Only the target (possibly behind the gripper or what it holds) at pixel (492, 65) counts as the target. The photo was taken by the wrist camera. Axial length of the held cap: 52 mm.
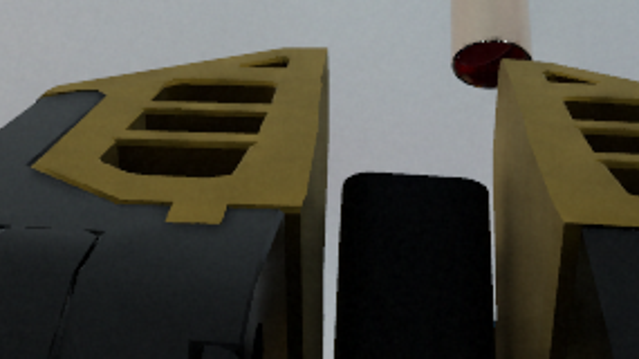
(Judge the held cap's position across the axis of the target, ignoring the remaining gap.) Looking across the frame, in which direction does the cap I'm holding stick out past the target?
To the left.

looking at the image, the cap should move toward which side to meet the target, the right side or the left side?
the right side

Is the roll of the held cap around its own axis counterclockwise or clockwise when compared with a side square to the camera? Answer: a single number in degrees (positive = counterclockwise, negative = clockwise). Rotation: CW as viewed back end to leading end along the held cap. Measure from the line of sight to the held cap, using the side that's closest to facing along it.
-4

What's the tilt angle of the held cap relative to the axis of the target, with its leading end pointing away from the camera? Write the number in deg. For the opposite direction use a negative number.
0
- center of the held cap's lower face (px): x=412, y=214
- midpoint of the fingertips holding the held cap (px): x=411, y=112
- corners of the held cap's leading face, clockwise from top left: x=343, y=169, x=492, y=179, x=476, y=255, x=338, y=246
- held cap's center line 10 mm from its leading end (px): x=411, y=302
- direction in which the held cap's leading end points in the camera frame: [0.10, -0.73, 0.67]
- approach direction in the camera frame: [0.10, -0.73, 0.67]
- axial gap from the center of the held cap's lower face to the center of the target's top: 20 mm
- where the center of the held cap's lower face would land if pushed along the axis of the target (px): x=413, y=62
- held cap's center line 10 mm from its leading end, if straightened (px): x=411, y=302
